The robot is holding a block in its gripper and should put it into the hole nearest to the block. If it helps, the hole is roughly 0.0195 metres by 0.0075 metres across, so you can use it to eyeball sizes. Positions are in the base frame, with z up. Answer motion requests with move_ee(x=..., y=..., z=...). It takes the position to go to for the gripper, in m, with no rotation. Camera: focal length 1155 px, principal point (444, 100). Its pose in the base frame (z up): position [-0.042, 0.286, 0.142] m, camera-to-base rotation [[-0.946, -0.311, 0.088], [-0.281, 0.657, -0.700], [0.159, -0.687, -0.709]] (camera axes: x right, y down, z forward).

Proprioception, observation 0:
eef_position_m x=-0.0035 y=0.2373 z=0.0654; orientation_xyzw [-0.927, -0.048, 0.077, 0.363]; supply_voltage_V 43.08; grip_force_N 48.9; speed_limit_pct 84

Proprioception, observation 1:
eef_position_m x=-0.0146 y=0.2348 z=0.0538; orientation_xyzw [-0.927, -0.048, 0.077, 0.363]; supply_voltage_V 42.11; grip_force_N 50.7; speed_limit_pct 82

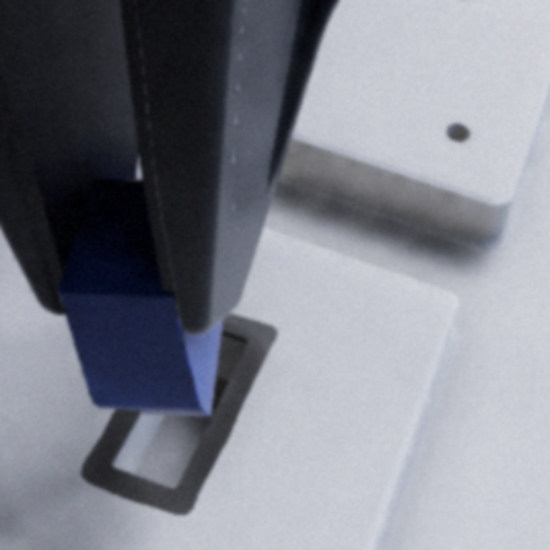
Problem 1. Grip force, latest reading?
50.7 N
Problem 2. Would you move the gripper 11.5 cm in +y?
move_ee(x=-0.0146, y=0.3498, z=0.0538)
